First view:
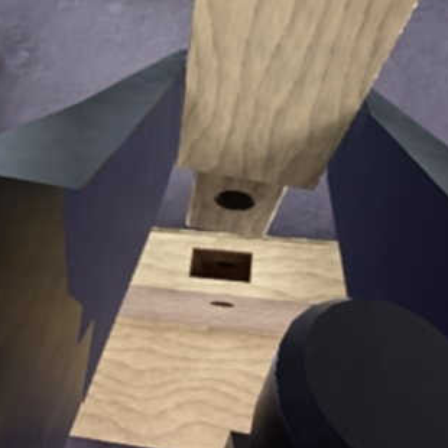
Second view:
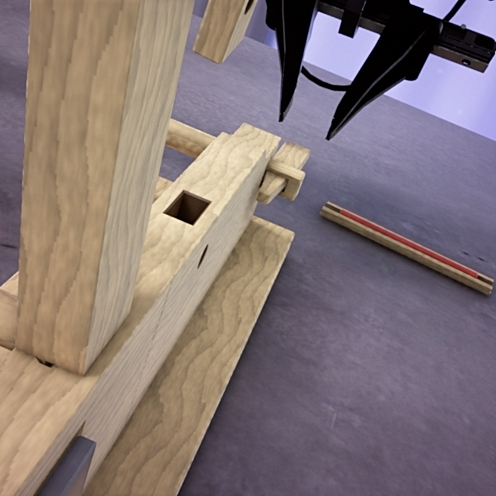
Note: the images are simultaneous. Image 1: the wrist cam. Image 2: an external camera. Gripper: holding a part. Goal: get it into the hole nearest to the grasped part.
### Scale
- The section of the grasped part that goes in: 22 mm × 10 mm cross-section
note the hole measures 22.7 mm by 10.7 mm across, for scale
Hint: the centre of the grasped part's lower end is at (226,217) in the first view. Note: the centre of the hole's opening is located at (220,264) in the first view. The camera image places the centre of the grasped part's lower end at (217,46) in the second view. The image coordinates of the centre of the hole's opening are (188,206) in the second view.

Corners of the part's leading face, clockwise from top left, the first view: (190,195), (266,208), (263,241), (184,227)
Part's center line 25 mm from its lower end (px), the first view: (240,171)
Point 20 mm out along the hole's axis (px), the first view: (215,246)
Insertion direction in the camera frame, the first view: [0.13, 0.55, 0.82]
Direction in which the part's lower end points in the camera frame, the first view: [-0.10, 0.61, 0.79]
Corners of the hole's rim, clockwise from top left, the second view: (184,189), (211,201), (192,225), (163,212)
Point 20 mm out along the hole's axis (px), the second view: (203,158)
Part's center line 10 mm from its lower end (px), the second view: (227,18)
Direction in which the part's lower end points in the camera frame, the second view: [-0.34, 0.68, 0.66]
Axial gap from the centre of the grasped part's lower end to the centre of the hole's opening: 60.9 mm
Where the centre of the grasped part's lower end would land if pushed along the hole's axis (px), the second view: (167,209)
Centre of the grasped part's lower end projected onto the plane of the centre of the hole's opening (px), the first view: (240,280)

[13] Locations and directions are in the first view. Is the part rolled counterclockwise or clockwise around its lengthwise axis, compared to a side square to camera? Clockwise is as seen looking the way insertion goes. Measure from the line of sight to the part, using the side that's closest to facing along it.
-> Counterclockwise

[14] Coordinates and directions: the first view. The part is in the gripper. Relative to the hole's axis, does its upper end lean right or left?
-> Right

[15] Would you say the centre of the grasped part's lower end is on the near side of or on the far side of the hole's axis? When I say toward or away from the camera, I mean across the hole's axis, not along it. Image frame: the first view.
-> Near side

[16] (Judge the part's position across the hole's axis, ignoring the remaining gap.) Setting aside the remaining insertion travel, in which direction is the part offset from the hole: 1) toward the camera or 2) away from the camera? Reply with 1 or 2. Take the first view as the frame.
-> 1
